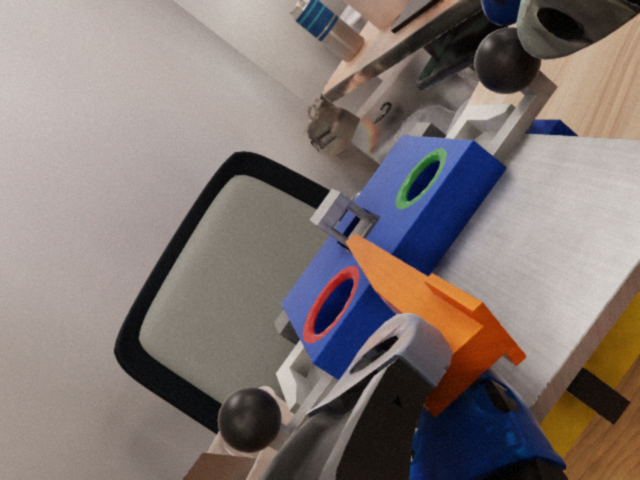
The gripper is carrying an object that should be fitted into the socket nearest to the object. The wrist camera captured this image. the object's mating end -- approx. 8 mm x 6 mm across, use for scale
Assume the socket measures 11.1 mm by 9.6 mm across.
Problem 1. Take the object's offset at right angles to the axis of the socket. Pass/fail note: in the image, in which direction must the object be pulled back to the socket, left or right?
Right

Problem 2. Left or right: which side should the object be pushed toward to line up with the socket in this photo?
right

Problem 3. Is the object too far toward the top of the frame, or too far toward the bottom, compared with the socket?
Too far toward the bottom

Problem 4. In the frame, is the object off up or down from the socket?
down

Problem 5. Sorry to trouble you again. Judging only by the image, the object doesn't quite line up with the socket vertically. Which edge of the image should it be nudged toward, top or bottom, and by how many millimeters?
Top, 2 mm

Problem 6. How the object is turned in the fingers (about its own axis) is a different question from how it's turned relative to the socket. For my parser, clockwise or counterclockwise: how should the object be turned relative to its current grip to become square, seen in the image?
counterclockwise

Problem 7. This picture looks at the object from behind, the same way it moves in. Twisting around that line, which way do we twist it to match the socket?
Counterclockwise.

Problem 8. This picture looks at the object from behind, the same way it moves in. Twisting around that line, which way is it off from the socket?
Clockwise.

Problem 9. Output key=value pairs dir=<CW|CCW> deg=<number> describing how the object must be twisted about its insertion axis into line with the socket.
dir=CCW deg=13
